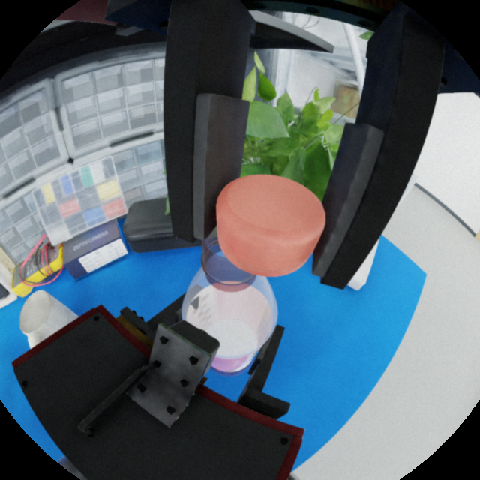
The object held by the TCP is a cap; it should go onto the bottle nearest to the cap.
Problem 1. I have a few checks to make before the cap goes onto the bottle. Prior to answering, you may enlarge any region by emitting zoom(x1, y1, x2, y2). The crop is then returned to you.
zoom(130, 130, 370, 370)
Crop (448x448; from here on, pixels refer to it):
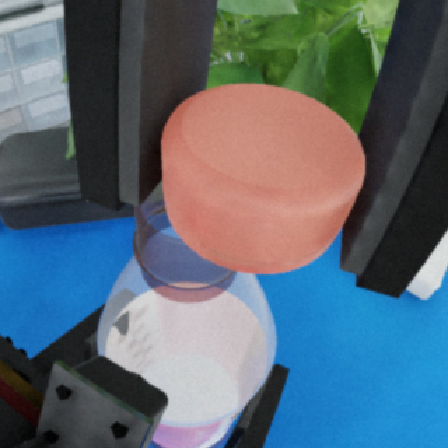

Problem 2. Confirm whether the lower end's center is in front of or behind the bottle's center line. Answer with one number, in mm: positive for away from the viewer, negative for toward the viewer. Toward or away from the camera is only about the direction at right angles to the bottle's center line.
-13.6

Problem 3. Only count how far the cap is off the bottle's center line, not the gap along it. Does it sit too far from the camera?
No.

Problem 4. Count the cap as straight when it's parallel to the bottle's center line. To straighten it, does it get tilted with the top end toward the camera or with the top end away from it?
Top away

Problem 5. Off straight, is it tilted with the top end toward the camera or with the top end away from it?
Top toward
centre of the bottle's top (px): [191, 200]
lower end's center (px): [253, 201]
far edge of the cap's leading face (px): [254, 147]
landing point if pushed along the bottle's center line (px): [242, 255]
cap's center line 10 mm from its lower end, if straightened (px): [263, 153]
